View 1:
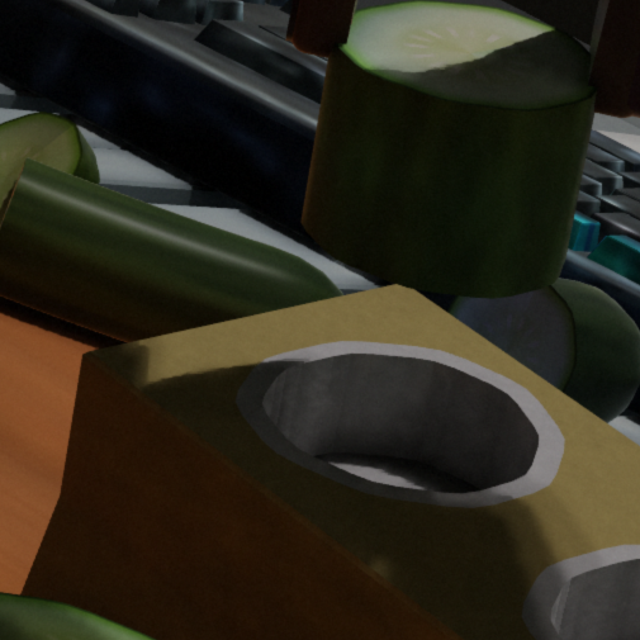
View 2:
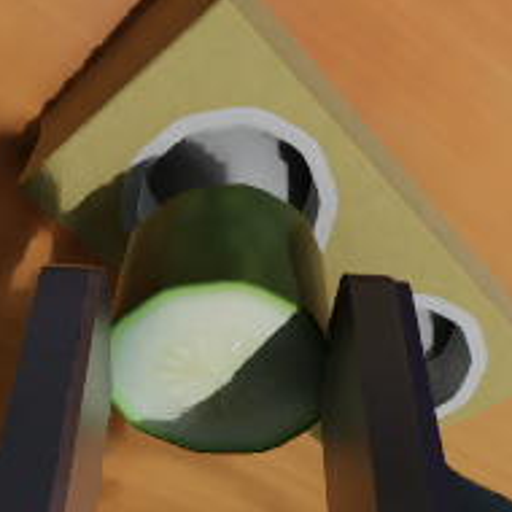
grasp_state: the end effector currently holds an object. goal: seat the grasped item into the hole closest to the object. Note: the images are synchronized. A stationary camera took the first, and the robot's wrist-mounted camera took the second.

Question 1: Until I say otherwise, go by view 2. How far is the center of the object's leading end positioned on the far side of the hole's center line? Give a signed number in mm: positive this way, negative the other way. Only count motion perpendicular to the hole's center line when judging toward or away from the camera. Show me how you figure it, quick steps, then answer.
View 2: leading end at (224, 273), hole at (228, 209)
View 1: leading end at (436, 236), hole at (403, 420)
Let g be the gap along the axis, d the offset away from view 2's camera, and s the offset to the right in view 2
s ≈ -0.4 mm
In view 2 it looks 9.7 mm out along the axis: 0.53 g + 0.85 d = 9.7
In view 1 it looks 21.3 mm out along the axis: 0.89 g - 0.46 d + 0.02 s = 21.3
Solving: g = 22.6 mm, d = -2.7 mm
=> -2.7
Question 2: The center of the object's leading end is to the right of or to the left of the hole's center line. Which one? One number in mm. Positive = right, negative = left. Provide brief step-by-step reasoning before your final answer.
Leading end at (224, 273), hole at (228, 209)
Gap along the axis ≈ 22.7 mm
Pushed straight in, it lands at (227, 196)
Its miss has a component of 2.3 px left
Scale that way ≈ 5.65 px/mm
Offset = 2.3 / 5.65 = 0.4 mm
=> -0.4
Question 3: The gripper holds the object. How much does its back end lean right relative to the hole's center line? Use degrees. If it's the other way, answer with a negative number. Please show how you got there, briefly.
Leading end at (224, 273)
20 mm back along its center line: (217, 361)
If it were straight, that would be at (220, 363)
The difference has a component of 2.6 px left
At about 7.61 px/mm, that's 2.6 / 7.61 = 0.3 mm
Its back end leans asin(0.3 / 20) = 1° that way, so its leading end points right
=> -1
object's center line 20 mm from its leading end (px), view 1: (465, 76)
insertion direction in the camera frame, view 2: [0.06, -0.62, 0.78]
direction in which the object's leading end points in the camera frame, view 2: [0.08, -0.61, 0.79]
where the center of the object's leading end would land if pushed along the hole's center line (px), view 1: (401, 409)
